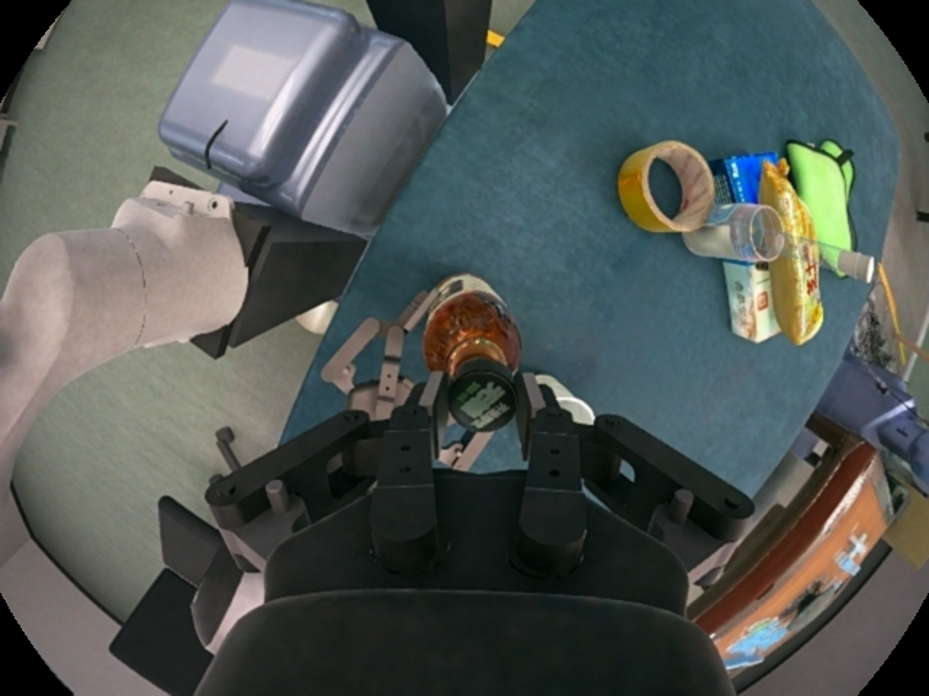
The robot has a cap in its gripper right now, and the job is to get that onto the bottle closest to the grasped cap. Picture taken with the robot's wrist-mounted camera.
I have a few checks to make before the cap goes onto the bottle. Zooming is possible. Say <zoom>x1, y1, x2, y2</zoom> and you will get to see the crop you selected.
<zoom>420, 310, 570, 460</zoom>
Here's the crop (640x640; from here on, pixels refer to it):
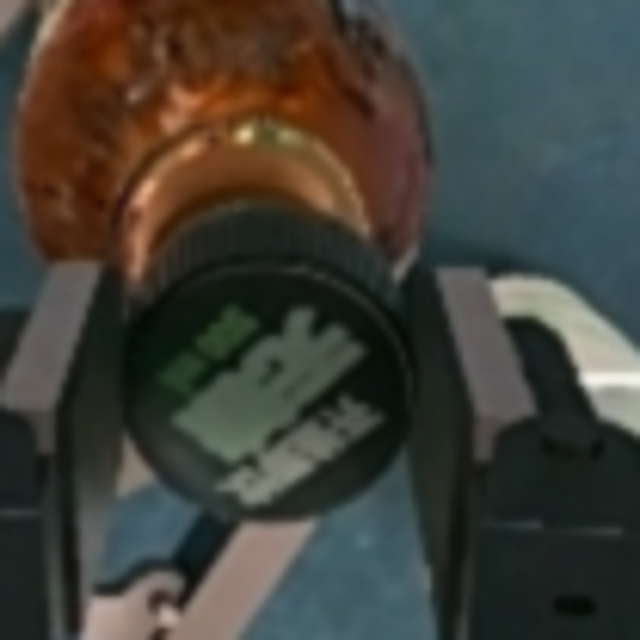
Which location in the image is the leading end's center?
[266, 333]
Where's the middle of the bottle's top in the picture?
[246, 285]
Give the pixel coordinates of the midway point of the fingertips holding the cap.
[266, 380]
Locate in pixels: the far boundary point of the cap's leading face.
[282, 457]
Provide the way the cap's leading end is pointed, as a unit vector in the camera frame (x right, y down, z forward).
[0.06, -0.29, 0.95]
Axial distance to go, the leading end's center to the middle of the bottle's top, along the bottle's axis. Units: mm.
14 mm
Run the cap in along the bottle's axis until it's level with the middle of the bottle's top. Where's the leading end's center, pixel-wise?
[260, 286]
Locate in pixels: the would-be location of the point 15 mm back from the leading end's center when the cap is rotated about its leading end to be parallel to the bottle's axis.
[274, 391]
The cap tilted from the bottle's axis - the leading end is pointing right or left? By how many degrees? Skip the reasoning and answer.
Right, 4°
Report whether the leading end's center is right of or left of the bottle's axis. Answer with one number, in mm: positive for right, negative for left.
+2
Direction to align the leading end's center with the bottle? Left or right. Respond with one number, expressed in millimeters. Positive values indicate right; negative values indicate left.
-2
